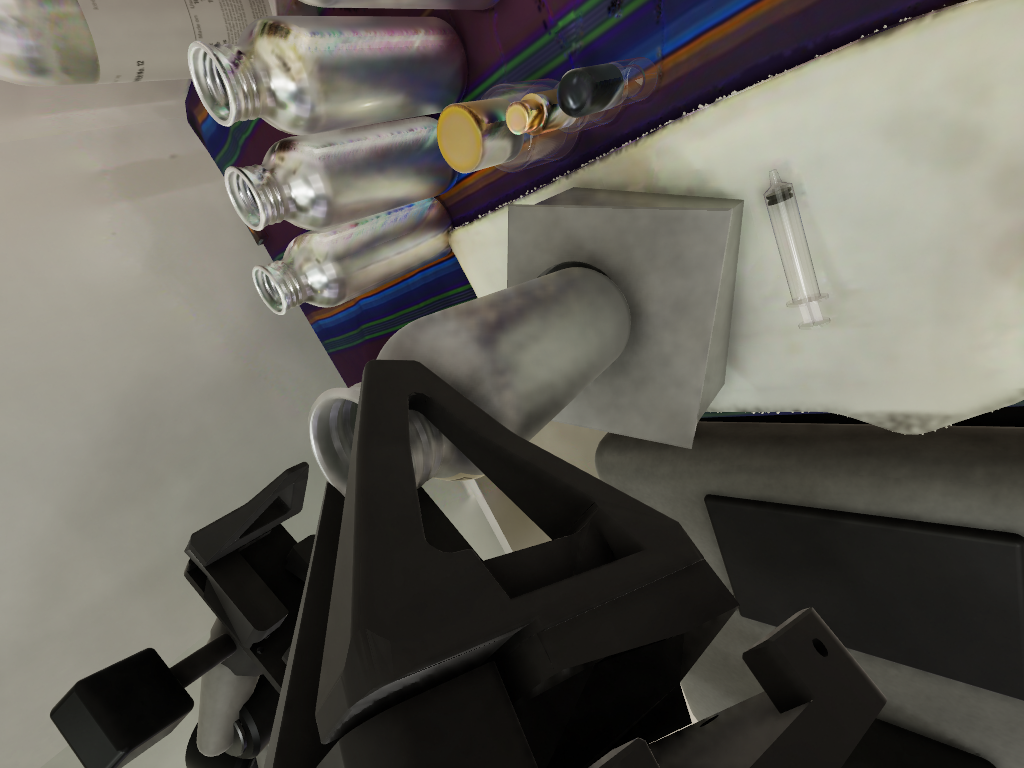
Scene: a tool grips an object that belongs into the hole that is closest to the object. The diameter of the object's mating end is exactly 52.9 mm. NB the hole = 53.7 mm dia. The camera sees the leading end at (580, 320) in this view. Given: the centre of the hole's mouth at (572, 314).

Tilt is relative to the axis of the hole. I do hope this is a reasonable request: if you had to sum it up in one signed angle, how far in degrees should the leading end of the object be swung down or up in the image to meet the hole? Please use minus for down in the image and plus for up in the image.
-2.2°
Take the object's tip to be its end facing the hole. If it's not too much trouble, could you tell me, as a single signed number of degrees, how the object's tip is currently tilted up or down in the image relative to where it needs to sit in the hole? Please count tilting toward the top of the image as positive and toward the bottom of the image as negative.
+2.2°
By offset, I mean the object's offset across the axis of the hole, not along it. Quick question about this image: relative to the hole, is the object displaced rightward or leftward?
It's displaced rightward.
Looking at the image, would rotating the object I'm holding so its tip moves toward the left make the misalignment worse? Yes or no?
No
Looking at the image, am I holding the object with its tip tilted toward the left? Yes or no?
No
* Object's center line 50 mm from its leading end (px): (536, 347)
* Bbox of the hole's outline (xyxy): [525, 261, 624, 363]
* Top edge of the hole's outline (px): (574, 261)
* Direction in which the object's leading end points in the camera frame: [0.48, -0.34, 0.81]
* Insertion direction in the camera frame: [0.41, -0.31, 0.86]
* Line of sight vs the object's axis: 25.1 degrees
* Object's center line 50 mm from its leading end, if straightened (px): (544, 344)
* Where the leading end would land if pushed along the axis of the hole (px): (585, 316)
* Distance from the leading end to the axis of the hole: 7 mm
